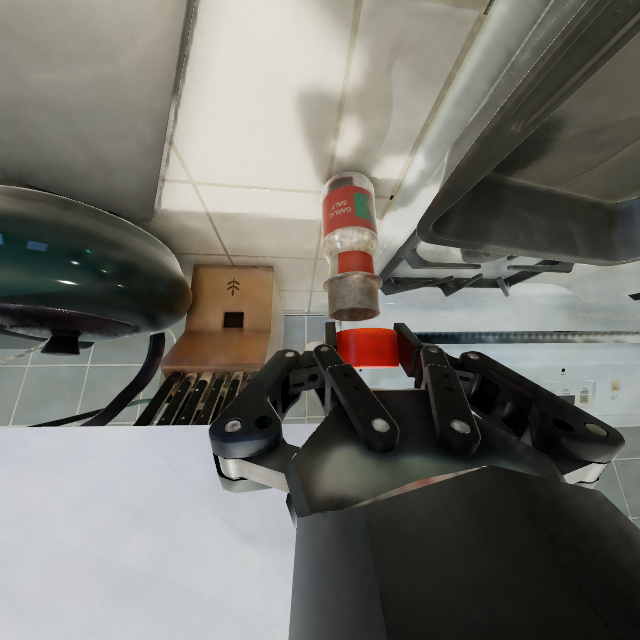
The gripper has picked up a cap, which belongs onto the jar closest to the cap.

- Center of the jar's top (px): [353, 315]
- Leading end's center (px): [364, 333]
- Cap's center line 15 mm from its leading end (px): [365, 355]
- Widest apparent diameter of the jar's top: 51 px
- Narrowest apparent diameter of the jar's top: 15 px
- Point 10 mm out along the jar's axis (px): [354, 328]
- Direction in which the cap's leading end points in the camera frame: [-0.01, -0.97, 0.24]
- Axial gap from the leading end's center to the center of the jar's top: 15.0 mm
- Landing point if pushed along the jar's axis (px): [363, 313]
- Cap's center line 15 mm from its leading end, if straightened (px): [366, 355]

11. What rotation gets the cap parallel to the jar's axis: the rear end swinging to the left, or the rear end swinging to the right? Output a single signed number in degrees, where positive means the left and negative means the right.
-1

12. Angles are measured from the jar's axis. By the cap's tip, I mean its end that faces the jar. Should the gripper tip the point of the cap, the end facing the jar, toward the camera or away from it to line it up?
Away from it

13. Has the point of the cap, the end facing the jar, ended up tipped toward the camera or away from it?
Toward the camera

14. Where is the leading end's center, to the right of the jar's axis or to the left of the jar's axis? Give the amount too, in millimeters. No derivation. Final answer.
6.7 mm right

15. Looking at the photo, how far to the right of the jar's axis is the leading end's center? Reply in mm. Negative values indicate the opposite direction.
+6.7

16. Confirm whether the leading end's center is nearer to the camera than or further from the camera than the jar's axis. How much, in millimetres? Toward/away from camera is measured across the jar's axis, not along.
Unclear from this view: somewhere between 6.0 mm nearer and 5.0 mm further. I'd look again from closer, or from another side.
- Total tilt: 2 degrees
